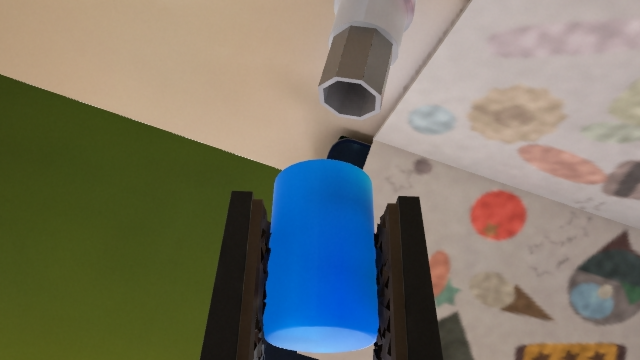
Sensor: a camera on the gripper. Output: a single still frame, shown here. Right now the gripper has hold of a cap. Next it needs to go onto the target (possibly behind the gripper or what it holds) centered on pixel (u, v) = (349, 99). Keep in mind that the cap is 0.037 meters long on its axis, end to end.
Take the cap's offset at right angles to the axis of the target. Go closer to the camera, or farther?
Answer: Farther.
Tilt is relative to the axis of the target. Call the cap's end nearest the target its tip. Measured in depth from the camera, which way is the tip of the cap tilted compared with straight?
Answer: Away from the camera
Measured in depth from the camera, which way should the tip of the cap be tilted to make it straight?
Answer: Toward the camera
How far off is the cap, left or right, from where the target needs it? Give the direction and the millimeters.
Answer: 0.7 mm left
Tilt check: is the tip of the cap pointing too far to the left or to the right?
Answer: left
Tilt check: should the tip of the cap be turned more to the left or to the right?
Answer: right
